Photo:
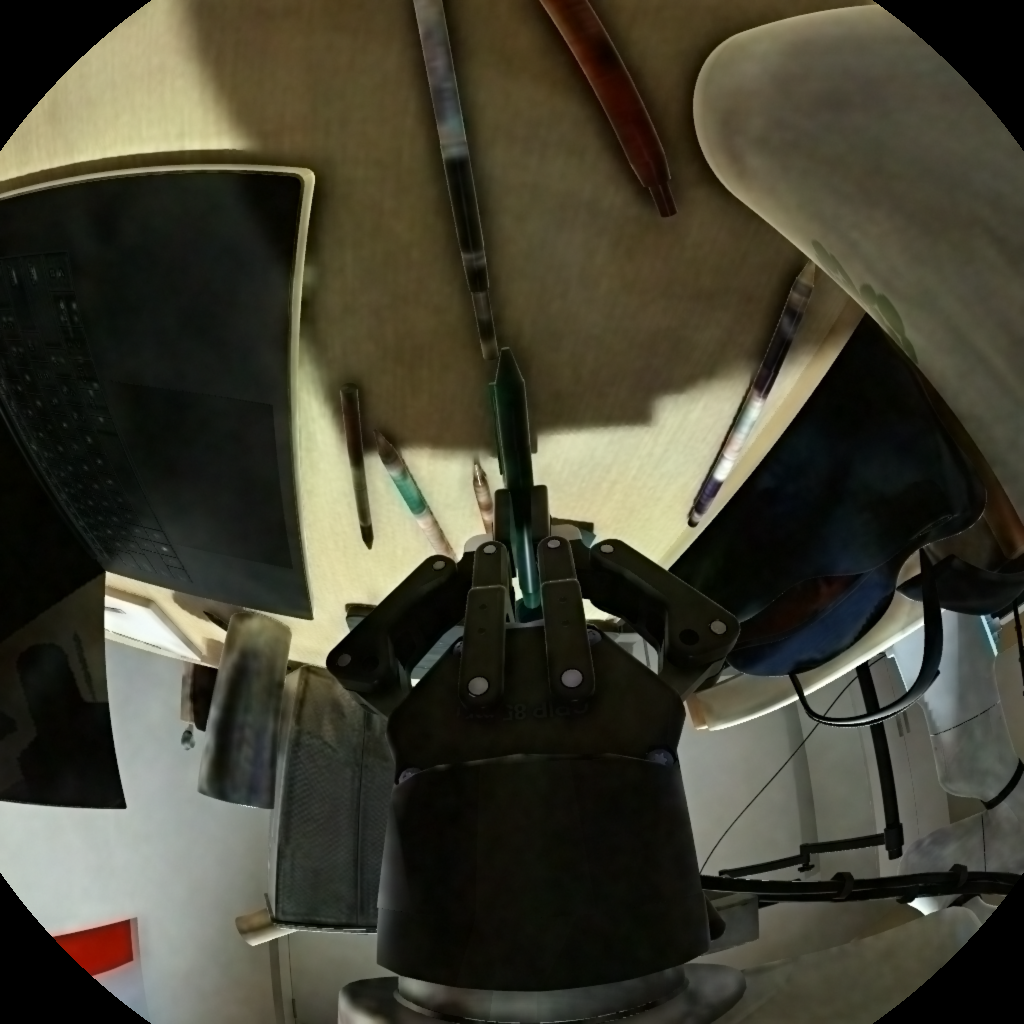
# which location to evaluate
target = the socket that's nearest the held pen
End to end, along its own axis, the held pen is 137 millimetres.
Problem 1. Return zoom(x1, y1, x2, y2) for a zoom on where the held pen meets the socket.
zoom(480, 530, 600, 650)
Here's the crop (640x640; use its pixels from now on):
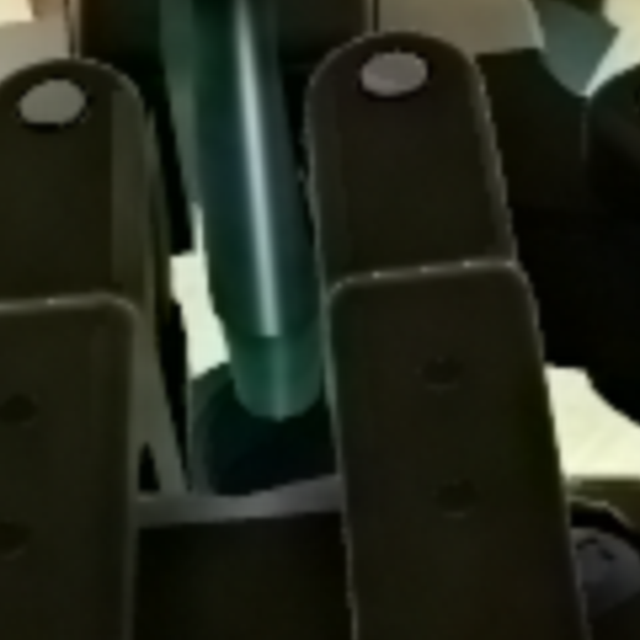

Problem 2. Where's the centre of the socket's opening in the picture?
(285, 451)

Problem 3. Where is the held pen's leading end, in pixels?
(279, 387)

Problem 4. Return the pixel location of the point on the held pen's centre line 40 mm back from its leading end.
(249, 94)

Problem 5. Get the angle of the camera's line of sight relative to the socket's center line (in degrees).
23 degrees

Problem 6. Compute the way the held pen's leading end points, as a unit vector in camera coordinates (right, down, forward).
[0.10, 0.81, 0.58]

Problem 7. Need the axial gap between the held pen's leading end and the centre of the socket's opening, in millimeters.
2.6 mm

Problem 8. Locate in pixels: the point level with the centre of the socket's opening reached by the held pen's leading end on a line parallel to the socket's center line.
(280, 397)

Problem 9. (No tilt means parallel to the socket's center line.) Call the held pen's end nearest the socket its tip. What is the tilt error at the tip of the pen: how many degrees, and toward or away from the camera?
17° toward the camera

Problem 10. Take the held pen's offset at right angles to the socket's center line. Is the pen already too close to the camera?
No

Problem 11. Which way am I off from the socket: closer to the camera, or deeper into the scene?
Deeper into the scene.
